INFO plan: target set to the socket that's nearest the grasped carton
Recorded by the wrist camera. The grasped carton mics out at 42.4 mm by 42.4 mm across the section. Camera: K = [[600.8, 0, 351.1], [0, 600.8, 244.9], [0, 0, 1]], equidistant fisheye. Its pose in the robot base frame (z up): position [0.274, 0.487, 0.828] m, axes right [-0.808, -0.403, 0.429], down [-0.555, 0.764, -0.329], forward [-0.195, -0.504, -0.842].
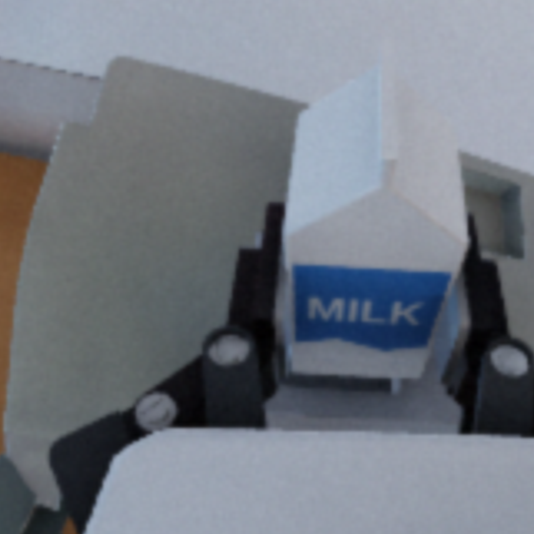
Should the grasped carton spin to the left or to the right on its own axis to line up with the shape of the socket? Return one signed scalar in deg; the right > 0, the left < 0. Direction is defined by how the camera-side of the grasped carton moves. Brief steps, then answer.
Across its leading end, its midline runs from (296, 317) to (418, 324)
Matched to the socket, that would run from (296, 316) to (418, 324)
So it's rolled about 1° to the right
=> -1

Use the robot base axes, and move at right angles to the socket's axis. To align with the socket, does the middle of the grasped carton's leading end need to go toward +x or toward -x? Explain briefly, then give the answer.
Move to the right ≈ -6.0 mm, along [-0.87, -0.31, 0.40]
Move away from the viewer ≈ 0.3 mm, along [0.28, -0.95, -0.13]
x: -6.0 × -0.87 + 0.3 × 0.28 = 5.3 mm
=> +x

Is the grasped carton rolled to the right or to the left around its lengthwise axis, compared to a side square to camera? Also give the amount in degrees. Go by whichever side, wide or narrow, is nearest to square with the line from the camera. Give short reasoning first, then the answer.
Across its leading end, its midline runs from (296, 317) to (418, 324)
Square to the camera, that would run from (296, 312) to (418, 329)
So it's rolled about 5° to the right
=> right, 5°

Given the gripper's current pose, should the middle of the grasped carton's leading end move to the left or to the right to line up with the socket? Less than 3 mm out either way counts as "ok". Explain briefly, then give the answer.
Leading end at (357, 321), socket at (339, 331)
Gap along the axis ≈ 10.8 mm
Pushed straight in, it lands at (355, 333)
Its miss has a component of 16.9 px to the right
Scale that way ≈ 2.81 px/mm
Offset = 16.9 / 2.81 = 6.0 mm
=> left

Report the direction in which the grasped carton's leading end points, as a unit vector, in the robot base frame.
[-0.44, 0.08, -0.89]

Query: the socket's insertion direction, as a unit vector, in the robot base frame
[-0.42, 0.00, -0.91]

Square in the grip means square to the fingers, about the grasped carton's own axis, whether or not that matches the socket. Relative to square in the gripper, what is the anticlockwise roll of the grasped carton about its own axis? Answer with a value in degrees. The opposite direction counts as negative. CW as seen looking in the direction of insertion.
-1

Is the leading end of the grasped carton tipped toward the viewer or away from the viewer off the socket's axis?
toward

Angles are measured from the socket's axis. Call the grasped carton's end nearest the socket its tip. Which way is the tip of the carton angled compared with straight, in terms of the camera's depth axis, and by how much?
Toward the camera, 5°
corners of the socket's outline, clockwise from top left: (283, 272), (401, 281), (399, 393), (270, 384)
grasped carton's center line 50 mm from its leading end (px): (369, 229)
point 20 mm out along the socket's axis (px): (341, 306)
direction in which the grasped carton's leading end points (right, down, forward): [-0.06, 0.60, 0.80]
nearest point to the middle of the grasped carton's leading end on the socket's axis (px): (340, 318)
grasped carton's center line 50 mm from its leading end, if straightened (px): (369, 242)
